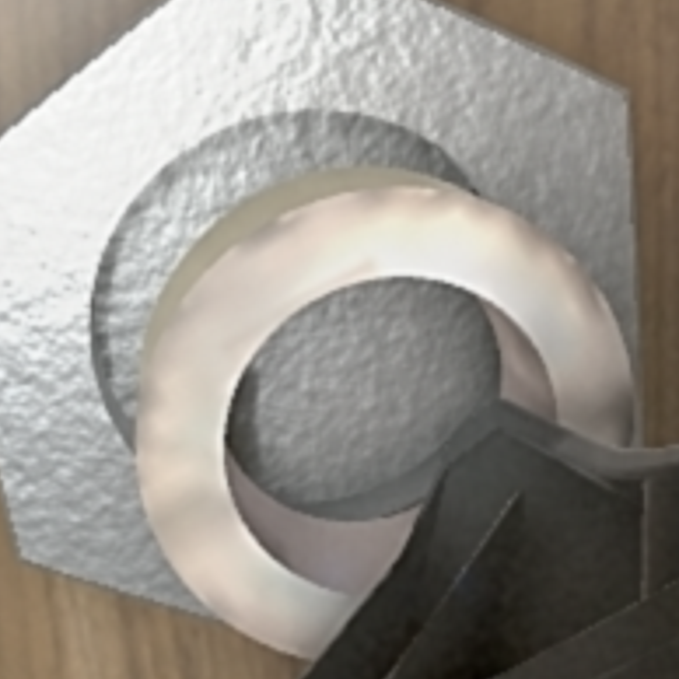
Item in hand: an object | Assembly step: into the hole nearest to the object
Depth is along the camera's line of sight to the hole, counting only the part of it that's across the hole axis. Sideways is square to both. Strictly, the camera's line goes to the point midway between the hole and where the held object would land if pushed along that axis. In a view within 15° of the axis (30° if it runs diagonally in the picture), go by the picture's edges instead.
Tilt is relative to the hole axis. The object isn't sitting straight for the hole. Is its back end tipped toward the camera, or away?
Toward
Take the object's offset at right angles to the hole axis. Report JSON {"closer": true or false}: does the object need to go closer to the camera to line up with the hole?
{"closer": true}
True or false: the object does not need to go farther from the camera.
True
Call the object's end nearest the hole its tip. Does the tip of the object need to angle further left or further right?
Further right
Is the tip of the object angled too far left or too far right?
Too far left
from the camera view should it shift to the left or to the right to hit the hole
to the left
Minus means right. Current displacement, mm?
-3.5 mm
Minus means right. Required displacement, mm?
3.5 mm
